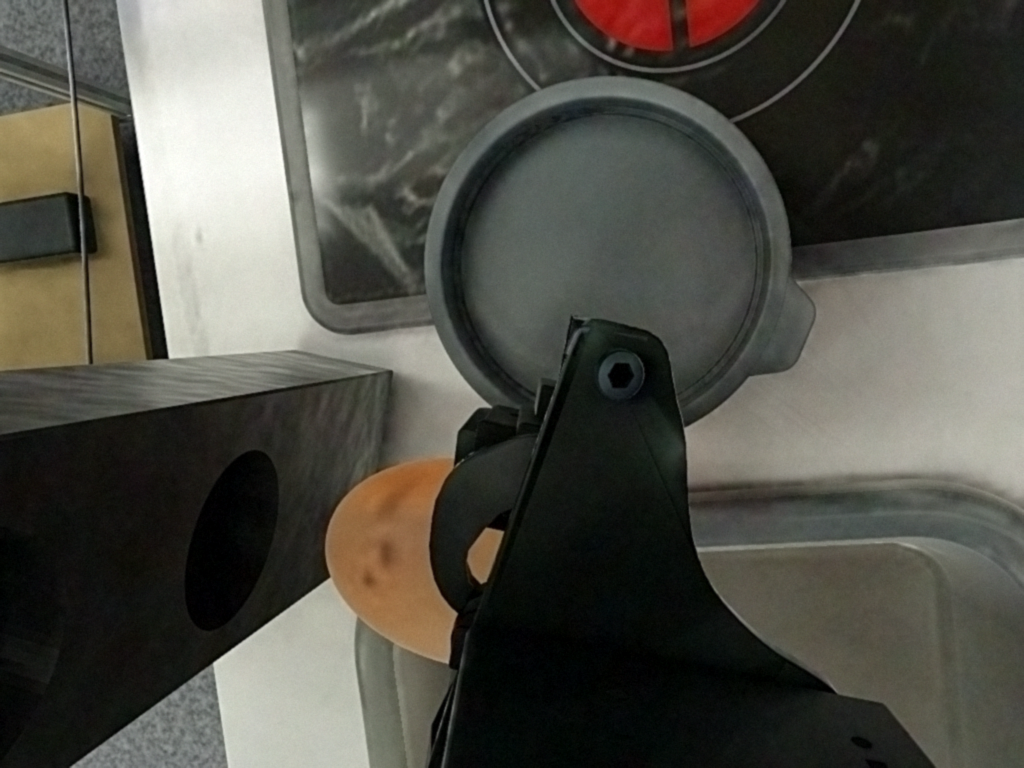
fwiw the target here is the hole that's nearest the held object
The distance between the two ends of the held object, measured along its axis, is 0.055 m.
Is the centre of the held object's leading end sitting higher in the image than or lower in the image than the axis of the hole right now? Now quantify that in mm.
5.6 mm higher
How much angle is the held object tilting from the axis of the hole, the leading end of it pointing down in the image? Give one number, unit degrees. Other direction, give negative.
2
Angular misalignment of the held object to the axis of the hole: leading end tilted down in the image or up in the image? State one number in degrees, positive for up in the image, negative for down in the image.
-2
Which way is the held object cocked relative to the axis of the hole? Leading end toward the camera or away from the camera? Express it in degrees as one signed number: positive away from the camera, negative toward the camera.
-13
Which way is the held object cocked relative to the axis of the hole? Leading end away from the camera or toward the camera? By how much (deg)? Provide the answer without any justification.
13° toward
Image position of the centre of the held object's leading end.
(328, 529)
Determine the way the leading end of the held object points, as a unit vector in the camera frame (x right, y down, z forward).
[-0.97, -0.22, -0.04]
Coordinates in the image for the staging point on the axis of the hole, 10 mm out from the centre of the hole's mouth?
(285, 552)
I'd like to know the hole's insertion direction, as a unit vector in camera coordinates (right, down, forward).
[-0.96, -0.20, 0.18]
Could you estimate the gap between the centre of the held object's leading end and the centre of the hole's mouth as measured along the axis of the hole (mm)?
16.5
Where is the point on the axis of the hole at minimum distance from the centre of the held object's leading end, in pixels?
(319, 560)
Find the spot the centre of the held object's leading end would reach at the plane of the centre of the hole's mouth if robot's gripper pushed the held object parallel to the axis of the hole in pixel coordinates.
(245, 509)
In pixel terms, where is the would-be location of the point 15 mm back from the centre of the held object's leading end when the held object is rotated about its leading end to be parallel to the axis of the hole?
(405, 549)
